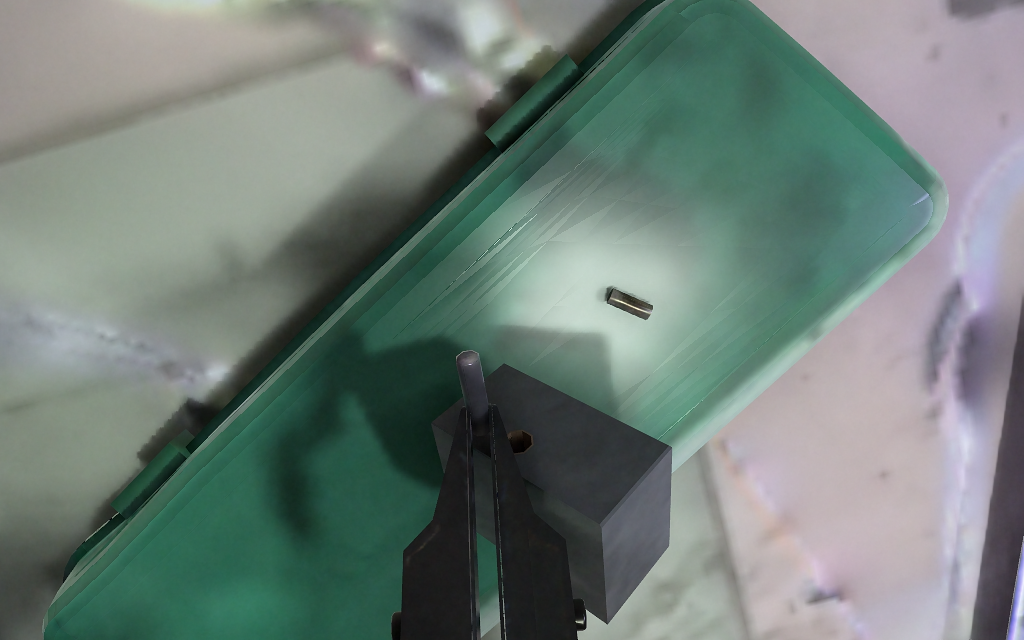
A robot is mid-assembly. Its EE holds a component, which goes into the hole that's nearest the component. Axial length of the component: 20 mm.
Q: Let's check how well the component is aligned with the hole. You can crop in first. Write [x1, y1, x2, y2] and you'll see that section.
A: [430, 350, 570, 490]
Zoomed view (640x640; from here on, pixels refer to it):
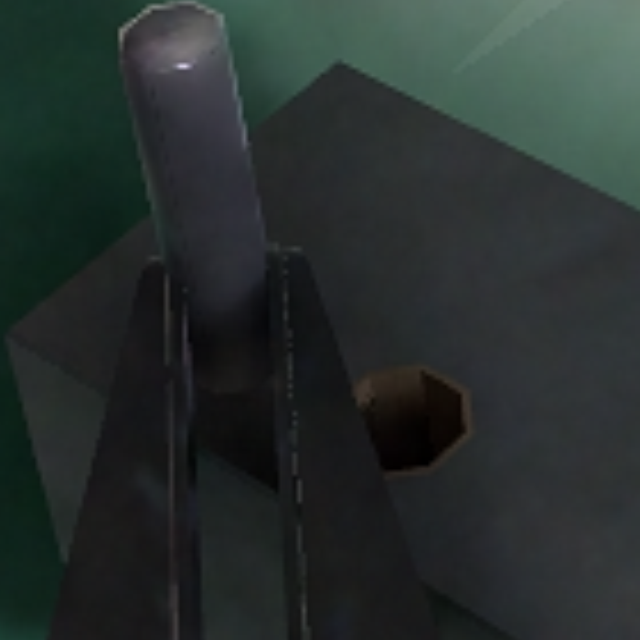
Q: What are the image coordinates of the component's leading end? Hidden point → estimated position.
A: [236, 359]
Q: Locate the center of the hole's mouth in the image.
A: [397, 420]
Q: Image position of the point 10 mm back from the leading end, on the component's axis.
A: [204, 202]
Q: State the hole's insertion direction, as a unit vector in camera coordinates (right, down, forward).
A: [0.11, 0.79, 0.60]
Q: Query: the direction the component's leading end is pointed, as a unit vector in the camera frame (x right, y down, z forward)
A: [0.12, 0.79, 0.60]
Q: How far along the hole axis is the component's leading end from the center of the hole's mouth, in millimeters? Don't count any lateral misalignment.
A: 4.2 mm
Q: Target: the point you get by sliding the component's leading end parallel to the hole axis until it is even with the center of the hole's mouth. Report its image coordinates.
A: [249, 422]
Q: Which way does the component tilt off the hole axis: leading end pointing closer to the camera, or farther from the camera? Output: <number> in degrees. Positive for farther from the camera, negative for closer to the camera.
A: 0
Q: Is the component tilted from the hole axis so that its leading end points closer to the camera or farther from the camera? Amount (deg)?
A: 0°
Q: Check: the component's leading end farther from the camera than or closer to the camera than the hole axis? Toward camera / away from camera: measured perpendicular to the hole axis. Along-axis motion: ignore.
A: Farther
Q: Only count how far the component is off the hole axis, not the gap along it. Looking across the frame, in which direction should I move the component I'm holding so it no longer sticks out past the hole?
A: To the right.
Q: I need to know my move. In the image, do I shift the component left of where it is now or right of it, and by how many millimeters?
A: Right of it, 6.9 mm
